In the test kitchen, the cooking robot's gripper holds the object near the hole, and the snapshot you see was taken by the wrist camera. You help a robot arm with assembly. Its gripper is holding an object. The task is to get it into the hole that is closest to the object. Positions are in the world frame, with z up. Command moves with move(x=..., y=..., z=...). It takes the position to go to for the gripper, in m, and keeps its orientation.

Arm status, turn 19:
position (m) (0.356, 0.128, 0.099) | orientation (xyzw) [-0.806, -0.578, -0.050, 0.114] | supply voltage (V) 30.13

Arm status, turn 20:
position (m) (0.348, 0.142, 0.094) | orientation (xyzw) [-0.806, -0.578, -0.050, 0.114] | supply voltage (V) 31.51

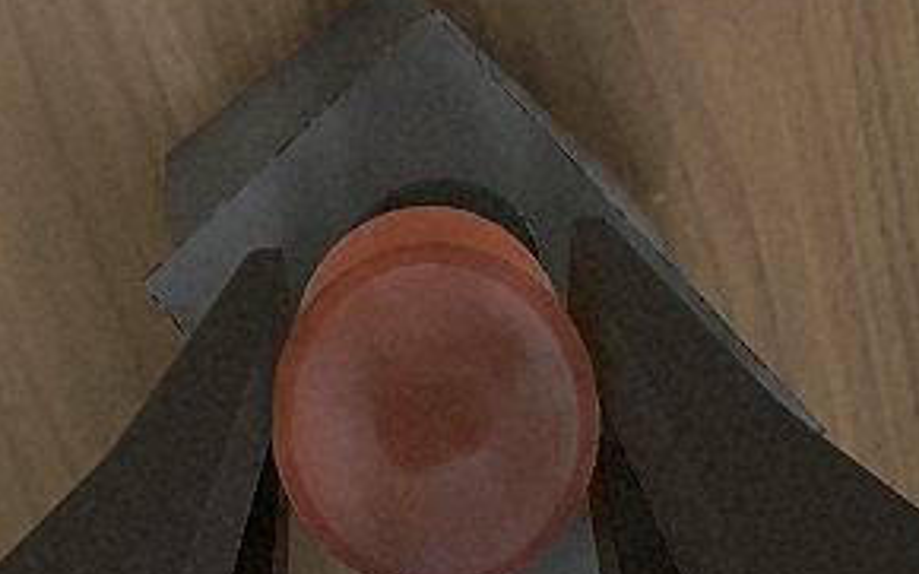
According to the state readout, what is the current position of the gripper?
(0.348, 0.142, 0.094)
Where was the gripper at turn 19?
(0.356, 0.128, 0.099)
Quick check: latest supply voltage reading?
31.51 V
